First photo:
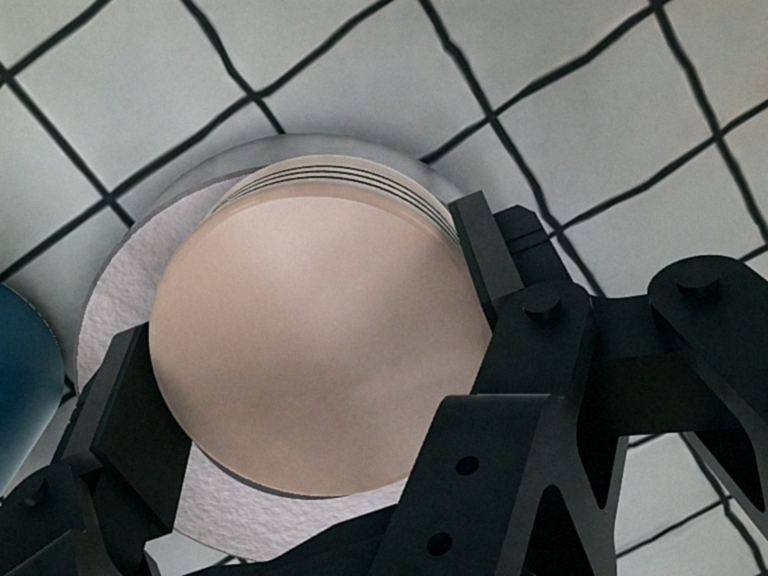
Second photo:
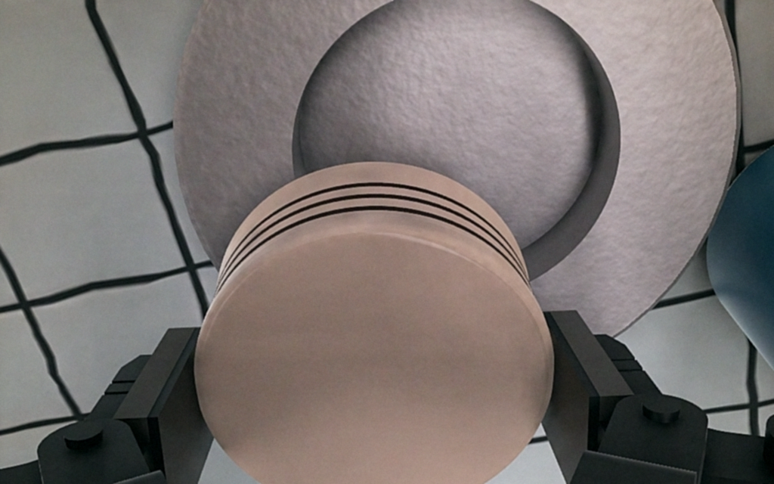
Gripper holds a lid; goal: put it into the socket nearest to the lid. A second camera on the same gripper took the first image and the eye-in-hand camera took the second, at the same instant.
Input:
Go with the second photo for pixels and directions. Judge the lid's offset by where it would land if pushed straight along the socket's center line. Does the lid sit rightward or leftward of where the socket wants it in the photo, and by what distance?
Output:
Leftward, 19.2 mm

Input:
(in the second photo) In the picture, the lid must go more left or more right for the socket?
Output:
More right

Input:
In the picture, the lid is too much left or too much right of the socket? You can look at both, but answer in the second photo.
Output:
Too much left

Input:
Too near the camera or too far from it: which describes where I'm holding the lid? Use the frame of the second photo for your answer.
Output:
Too far from it.

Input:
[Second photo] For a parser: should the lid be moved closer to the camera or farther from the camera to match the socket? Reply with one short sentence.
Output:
It should be moved closer to the camera.

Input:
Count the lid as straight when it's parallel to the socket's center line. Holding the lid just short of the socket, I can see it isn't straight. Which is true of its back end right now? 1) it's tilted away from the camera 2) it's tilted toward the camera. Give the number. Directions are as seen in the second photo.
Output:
1
